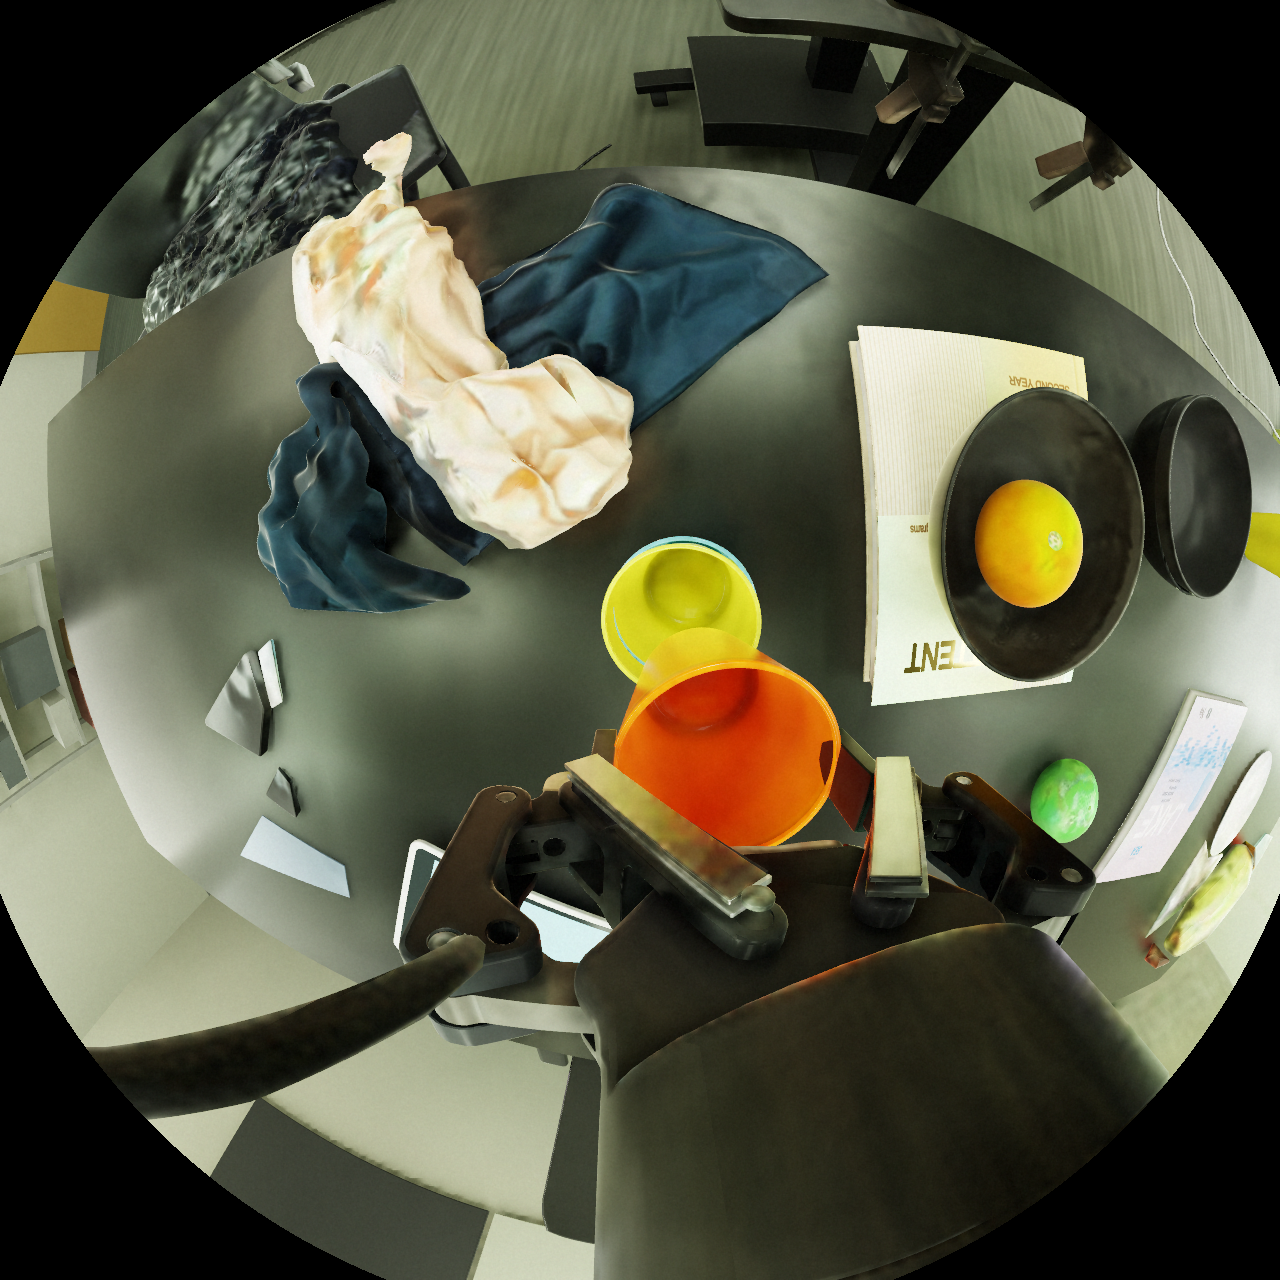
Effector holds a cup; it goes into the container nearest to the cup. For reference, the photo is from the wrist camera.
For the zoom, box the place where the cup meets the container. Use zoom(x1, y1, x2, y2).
zoom(550, 510, 900, 860)
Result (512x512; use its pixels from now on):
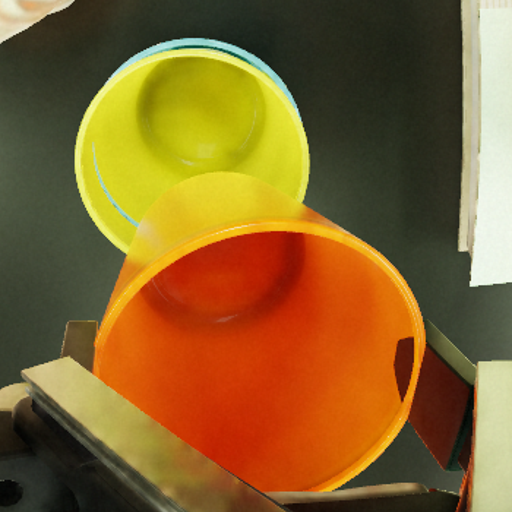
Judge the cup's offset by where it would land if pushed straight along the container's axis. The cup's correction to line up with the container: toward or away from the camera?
Toward
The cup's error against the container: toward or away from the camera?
Away
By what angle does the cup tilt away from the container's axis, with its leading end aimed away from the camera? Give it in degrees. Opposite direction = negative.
4
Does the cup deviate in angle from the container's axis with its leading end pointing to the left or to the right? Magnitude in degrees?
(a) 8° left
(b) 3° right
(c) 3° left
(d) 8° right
a
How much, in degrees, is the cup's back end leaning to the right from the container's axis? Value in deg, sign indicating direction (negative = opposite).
8
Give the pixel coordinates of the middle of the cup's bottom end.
(217, 251)
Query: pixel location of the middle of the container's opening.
(191, 167)
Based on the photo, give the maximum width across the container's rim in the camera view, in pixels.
222
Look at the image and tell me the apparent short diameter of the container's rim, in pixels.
211
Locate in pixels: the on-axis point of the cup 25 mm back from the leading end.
(228, 281)
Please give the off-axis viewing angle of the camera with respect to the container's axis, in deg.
18
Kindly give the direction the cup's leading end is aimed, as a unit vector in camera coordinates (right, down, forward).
[-0.01, -0.28, 0.96]
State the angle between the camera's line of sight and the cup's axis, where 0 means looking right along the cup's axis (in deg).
22
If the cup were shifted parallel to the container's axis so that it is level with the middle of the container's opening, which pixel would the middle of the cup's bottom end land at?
(218, 243)
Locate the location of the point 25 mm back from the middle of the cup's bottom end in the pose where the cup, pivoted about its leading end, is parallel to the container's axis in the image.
(216, 286)
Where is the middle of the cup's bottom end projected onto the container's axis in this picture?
(189, 173)
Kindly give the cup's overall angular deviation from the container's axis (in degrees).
9
